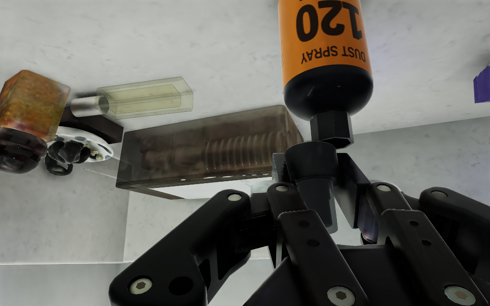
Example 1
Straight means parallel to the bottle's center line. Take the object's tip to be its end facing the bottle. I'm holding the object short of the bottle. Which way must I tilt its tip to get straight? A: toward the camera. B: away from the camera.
A
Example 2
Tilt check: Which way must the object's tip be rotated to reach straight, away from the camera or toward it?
The tip must be rotated 5.3° toward the camera.
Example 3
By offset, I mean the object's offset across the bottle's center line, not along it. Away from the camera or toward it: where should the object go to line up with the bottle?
Away from it
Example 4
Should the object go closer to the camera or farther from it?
Farther
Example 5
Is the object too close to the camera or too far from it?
Too close
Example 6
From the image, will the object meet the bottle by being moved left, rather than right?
No
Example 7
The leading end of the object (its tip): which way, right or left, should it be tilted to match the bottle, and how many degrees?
Right, 2.2°
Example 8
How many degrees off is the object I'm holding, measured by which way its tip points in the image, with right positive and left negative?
-2.2°
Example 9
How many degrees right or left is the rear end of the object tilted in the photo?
2.2° right.
